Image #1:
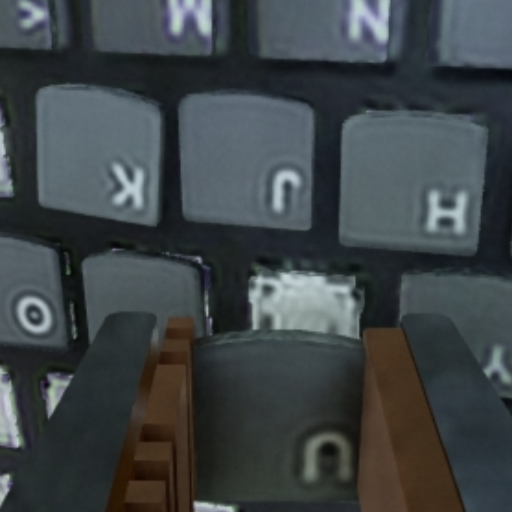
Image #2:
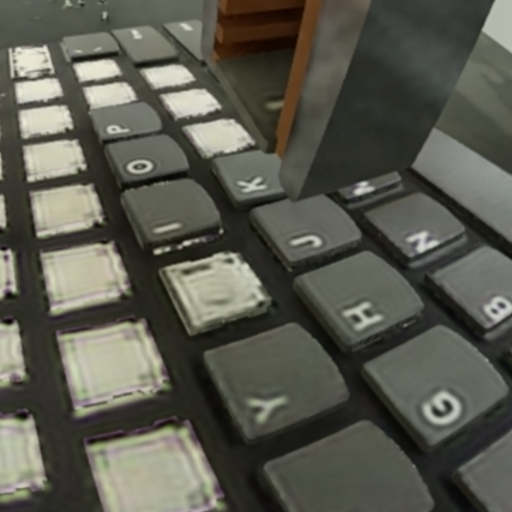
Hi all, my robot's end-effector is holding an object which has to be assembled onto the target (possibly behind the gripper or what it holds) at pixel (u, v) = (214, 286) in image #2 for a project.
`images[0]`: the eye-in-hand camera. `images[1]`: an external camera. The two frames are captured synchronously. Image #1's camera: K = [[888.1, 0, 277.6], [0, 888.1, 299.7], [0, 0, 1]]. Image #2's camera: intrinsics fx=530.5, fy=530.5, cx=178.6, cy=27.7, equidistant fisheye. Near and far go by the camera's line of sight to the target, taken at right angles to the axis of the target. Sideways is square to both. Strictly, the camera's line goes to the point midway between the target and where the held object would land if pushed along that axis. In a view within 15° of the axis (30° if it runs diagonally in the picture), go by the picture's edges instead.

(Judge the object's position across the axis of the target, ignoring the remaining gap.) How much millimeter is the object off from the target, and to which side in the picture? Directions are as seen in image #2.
9.4 mm to the right
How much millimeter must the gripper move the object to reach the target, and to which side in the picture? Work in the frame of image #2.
9.4 mm to the left
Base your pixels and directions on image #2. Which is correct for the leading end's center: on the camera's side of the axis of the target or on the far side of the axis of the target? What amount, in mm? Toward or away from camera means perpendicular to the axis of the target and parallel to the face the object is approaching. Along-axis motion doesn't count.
Camera's side, 0.5 mm
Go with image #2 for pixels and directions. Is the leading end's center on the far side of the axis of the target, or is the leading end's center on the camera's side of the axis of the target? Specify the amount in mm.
Camera's side, 0.5 mm
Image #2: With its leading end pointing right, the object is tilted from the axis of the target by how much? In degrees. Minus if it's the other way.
-6
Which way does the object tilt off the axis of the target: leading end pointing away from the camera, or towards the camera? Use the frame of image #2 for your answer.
Away
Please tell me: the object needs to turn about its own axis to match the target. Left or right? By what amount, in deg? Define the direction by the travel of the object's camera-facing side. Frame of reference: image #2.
Right, 1°
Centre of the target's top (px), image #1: (304, 326)
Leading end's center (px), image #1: (277, 412)
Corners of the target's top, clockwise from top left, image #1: (248, 270), (363, 280), (359, 382), (250, 369)
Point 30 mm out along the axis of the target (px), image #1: (234, 465)
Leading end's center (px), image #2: (295, 97)
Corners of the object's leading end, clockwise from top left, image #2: (212, 69), (317, 52), (381, 125), (264, 155)
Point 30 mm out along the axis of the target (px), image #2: (216, 115)
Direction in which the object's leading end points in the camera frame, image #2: [-0.05, 0.84, 0.54]
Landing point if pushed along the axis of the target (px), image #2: (276, 292)
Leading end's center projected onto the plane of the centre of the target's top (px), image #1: (346, 268)
